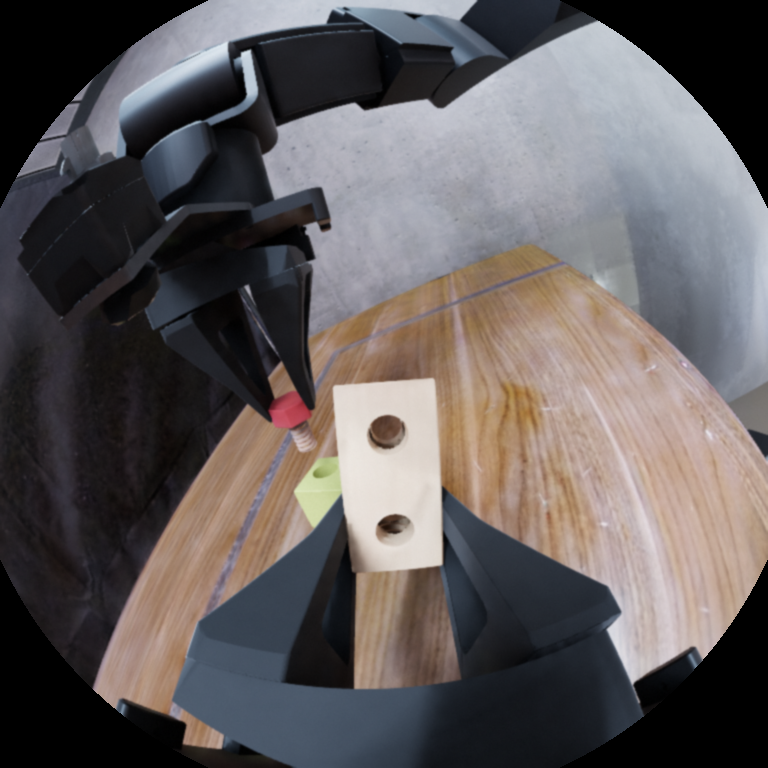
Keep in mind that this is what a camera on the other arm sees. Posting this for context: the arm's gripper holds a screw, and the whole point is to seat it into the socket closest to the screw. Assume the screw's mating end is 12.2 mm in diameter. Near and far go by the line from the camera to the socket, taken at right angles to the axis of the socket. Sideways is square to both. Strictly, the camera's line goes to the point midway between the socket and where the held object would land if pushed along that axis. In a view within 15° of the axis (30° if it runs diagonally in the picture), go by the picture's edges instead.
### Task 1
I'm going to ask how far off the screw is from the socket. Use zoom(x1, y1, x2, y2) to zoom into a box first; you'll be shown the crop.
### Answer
zoom(240, 370, 380, 510)
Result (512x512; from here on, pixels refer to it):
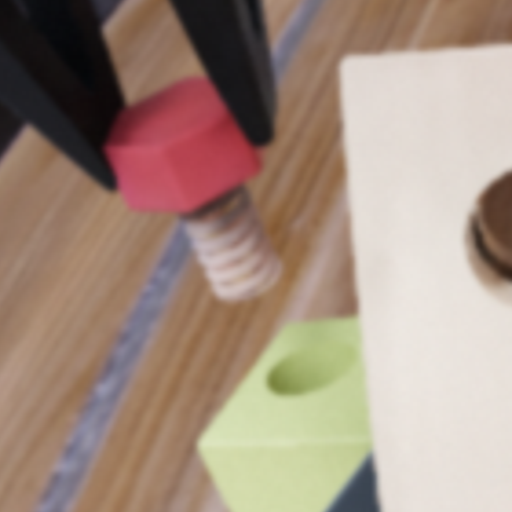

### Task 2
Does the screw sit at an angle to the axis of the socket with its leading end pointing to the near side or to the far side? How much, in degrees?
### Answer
far side, 8°

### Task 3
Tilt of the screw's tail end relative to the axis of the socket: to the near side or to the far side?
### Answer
near side

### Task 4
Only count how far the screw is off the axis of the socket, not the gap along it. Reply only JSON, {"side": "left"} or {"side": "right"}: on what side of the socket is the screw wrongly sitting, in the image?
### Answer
{"side": "left"}

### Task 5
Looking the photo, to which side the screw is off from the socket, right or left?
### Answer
Left

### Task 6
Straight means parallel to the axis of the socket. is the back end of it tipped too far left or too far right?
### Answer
left

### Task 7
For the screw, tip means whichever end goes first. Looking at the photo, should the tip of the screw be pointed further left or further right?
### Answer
It should be pointed further left.
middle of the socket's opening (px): (311, 367)
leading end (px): (250, 282)
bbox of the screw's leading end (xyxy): [216, 260, 284, 305]
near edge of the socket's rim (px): (320, 388)
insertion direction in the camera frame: [0.27, 0.93, 0.26]
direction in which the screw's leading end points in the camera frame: [0.25, 0.89, 0.39]
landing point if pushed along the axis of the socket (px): (289, 374)
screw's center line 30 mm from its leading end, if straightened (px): (185, 117)
